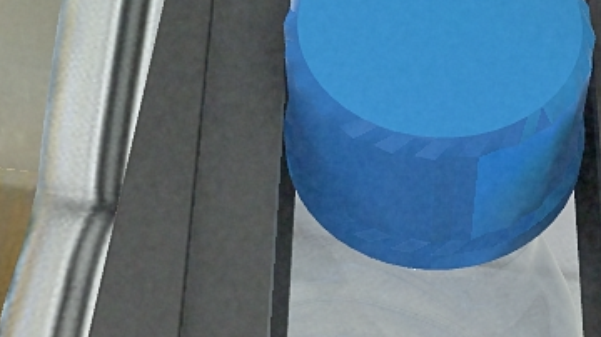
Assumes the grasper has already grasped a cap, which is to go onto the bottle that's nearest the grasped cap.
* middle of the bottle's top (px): [442, 174]
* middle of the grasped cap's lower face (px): [434, 140]
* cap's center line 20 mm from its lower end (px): [440, 26]
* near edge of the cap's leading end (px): [398, 266]
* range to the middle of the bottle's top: 16.4 cm
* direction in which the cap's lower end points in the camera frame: [-0.06, 0.59, 0.80]
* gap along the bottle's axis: 9.1 mm
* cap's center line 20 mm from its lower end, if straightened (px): [465, 30]
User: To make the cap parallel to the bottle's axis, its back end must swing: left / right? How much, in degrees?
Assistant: right, 7°
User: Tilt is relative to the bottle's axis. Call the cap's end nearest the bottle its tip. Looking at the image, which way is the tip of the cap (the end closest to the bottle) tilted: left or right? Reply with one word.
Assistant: right
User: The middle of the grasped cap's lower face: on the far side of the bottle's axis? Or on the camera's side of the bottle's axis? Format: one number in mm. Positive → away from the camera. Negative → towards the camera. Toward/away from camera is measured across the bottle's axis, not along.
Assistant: -2.0
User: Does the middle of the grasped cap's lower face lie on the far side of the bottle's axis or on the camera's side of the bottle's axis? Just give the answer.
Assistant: camera's side
